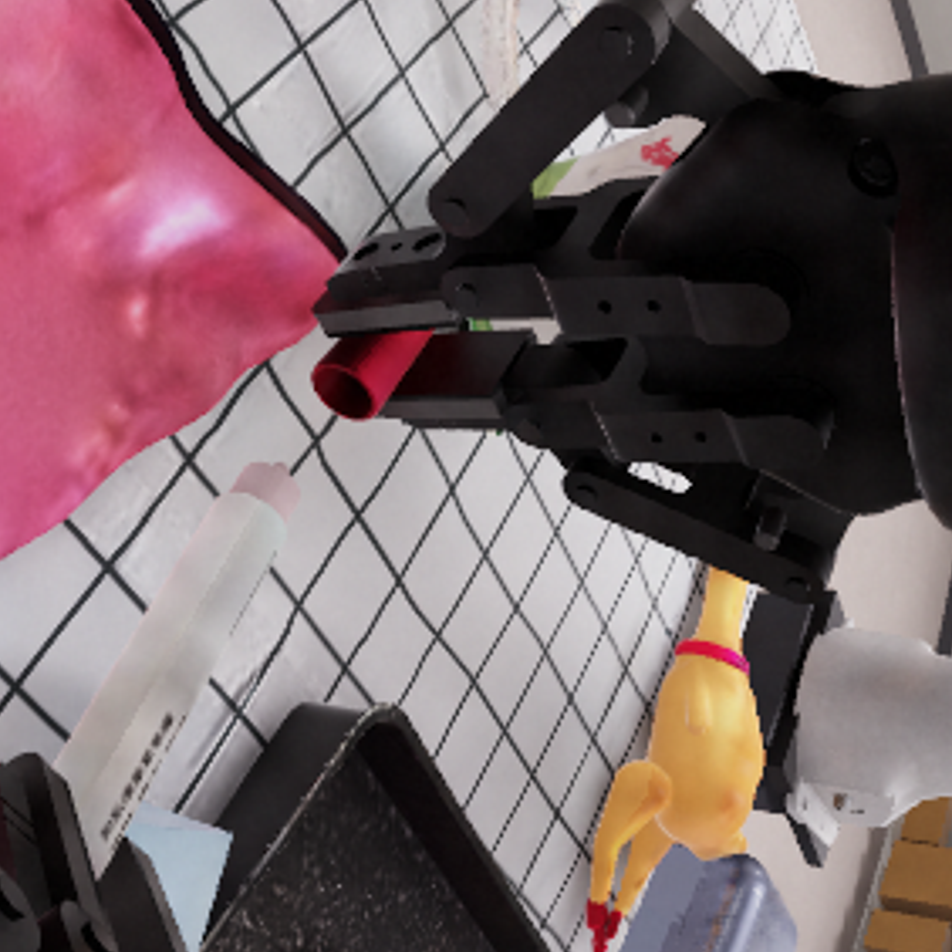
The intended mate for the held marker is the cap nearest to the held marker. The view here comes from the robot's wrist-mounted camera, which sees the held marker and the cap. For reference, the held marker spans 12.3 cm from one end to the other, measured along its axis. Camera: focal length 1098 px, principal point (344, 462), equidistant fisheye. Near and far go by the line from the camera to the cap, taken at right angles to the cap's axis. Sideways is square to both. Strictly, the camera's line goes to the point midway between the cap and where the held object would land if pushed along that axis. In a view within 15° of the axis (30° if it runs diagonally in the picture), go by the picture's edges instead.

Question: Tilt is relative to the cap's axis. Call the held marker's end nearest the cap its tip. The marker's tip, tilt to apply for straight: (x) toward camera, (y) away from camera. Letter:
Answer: x
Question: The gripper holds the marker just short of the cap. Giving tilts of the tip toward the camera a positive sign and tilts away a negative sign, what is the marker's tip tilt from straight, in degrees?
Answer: -9°
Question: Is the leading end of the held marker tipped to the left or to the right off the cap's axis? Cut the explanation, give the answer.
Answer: left
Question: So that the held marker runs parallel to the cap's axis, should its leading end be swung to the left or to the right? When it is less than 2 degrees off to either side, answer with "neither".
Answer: right
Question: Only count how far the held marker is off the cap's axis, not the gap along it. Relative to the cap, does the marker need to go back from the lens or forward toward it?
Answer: Back from the lens, 2.8 mm.
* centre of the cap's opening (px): (342, 393)
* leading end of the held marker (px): (283, 464)
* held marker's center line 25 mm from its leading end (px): (228, 557)
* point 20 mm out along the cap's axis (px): (291, 457)
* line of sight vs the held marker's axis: 51 degrees
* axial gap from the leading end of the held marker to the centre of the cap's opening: 24.1 mm
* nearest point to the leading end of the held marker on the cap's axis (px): (280, 471)
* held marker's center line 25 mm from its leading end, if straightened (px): (210, 556)
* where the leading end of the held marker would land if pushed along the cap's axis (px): (345, 385)
